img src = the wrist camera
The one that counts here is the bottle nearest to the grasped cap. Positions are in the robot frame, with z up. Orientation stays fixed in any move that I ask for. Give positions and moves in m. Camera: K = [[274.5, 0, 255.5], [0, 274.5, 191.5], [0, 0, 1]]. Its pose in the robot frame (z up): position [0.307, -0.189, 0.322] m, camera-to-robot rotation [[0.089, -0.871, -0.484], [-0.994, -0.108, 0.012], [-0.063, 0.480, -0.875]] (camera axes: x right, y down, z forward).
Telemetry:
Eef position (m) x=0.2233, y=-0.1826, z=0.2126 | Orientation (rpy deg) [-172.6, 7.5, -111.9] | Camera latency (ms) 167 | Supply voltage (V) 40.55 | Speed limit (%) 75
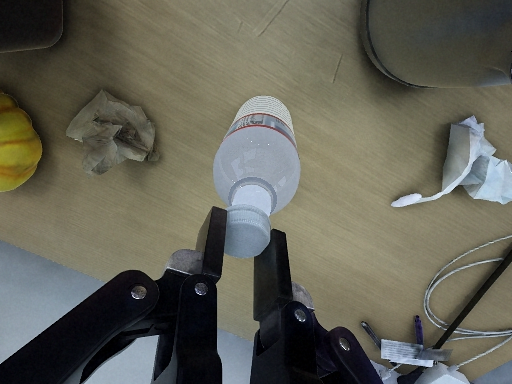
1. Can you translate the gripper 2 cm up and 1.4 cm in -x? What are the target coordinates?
x=0.2093, y=-0.1826, z=0.2326
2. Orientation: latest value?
[-172.6, 7.5, -111.9]
